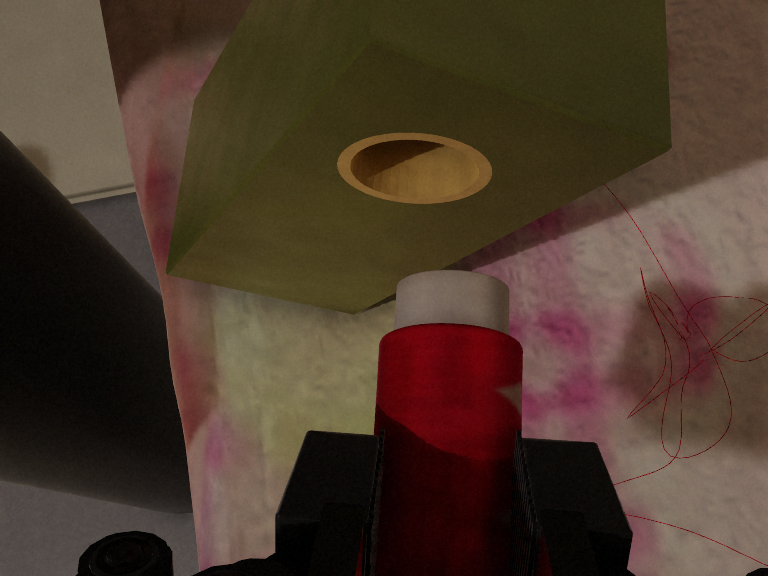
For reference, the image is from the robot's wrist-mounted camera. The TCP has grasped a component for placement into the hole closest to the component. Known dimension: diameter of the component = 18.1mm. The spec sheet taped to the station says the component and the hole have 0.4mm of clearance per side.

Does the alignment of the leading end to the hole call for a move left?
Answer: Yes
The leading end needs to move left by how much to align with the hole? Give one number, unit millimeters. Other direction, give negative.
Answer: 6
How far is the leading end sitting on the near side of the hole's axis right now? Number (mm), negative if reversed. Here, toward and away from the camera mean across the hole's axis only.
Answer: 8
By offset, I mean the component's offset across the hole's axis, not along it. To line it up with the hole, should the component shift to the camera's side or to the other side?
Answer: the other side
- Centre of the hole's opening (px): (414, 171)
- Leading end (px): (452, 288)
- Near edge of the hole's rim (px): (414, 139)
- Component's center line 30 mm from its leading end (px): (443, 529)
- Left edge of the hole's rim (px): (350, 168)
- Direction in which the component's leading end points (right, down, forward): [0.06, -0.94, 0.32]
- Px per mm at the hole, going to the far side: 3.1
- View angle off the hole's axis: 63°
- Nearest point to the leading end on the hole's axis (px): (405, 303)
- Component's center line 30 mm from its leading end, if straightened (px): (441, 529)
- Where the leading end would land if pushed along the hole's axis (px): (459, 148)
